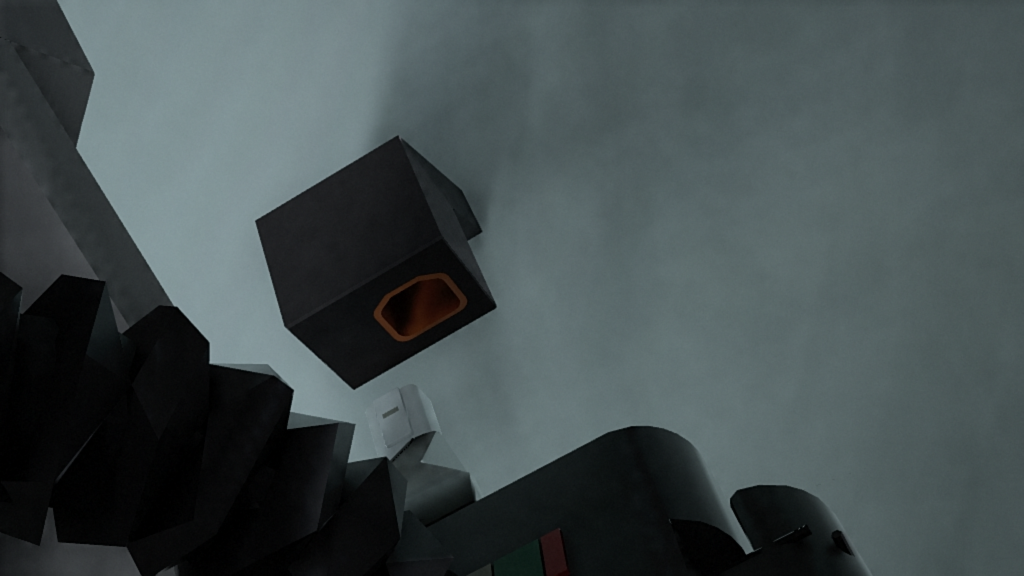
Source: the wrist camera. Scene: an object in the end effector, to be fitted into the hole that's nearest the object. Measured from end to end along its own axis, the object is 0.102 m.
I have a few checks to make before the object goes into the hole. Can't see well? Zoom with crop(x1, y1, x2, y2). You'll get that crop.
crop(270, 230, 540, 500)
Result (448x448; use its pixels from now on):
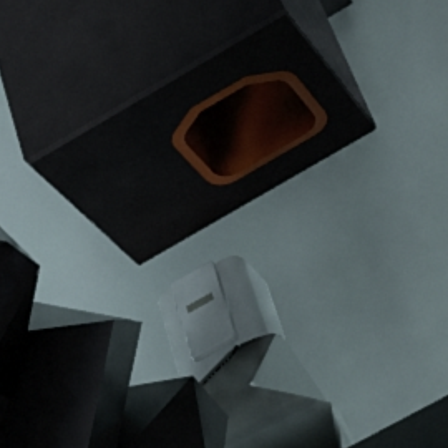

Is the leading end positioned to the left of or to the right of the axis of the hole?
Left

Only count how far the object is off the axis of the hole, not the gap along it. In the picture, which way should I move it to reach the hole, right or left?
right

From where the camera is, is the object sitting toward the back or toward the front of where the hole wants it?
back

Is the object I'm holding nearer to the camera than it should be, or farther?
It's farther than it should be.

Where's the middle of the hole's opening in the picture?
(250, 129)

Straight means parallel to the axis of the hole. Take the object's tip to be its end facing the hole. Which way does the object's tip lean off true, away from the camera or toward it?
Away

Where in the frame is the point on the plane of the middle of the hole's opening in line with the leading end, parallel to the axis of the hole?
(194, 238)

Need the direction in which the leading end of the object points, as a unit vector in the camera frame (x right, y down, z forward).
[-0.30, -0.67, 0.68]

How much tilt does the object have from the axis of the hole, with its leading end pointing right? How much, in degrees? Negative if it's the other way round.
1.3

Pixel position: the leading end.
(213, 293)
